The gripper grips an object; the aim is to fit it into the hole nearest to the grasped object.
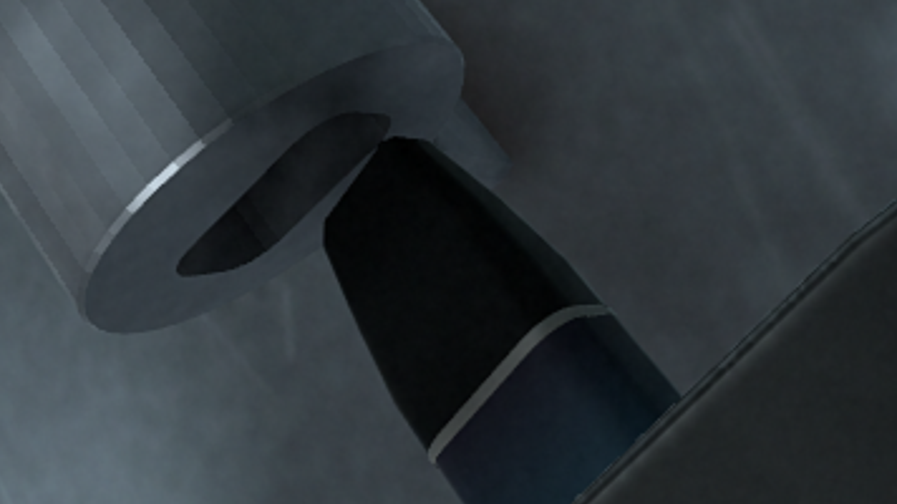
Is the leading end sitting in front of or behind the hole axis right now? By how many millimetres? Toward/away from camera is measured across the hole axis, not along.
3.8 mm behind
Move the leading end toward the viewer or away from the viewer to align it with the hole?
Toward
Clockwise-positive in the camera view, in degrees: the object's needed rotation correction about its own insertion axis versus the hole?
7°
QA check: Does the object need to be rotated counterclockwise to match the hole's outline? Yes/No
No
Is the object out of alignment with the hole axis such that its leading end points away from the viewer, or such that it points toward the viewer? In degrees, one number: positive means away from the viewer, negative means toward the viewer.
+13
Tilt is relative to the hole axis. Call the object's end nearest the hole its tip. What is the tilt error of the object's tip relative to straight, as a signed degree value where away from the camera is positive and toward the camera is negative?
+13°
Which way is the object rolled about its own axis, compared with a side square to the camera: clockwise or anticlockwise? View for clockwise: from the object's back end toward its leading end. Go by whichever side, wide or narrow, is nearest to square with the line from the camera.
Anticlockwise
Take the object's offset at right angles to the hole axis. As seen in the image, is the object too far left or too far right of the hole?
Too far right
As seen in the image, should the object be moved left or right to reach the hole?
Left
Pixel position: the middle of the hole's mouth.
(285, 196)
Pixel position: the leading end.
(366, 183)
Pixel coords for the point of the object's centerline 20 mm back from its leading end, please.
(476, 328)
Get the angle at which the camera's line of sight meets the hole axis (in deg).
71
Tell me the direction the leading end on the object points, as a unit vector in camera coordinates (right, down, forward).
[-0.55, -0.68, 0.49]
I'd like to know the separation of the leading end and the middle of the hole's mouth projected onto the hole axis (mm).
2.7
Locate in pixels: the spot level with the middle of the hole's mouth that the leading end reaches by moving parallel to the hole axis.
(351, 163)
